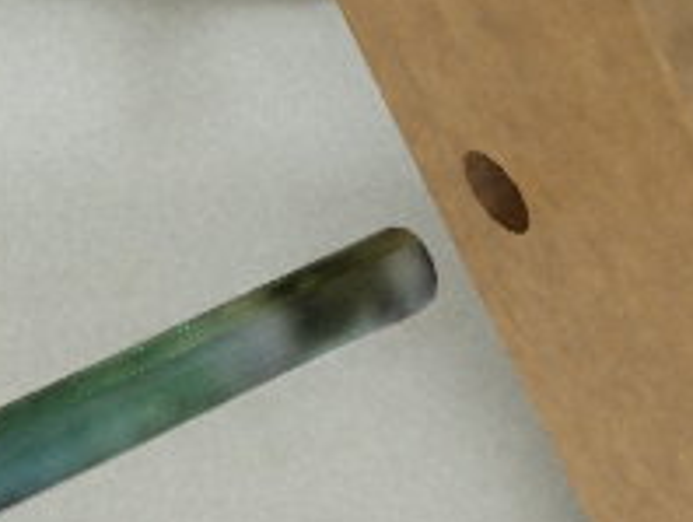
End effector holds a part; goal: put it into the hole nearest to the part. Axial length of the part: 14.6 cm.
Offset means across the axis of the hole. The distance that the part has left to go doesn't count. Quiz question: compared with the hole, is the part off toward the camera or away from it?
Away from it

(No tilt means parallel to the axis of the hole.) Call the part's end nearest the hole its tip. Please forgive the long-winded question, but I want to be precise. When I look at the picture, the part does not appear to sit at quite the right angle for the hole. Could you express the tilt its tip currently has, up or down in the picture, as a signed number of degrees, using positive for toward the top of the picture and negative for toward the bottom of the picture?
-9°

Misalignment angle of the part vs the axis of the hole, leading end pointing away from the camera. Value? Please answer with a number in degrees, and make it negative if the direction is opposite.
+8

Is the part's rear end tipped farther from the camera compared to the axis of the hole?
No

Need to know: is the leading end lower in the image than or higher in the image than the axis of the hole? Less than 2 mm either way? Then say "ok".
ok

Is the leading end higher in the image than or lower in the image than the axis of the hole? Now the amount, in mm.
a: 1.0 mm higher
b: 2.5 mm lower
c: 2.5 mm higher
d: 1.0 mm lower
d
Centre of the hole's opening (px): [496, 192]
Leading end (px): [417, 263]
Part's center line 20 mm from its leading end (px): [241, 345]
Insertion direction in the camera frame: [0.73, -0.54, 0.43]
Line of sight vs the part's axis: 60°
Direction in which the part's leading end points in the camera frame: [0.75, -0.37, 0.55]
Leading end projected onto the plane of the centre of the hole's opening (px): [497, 205]
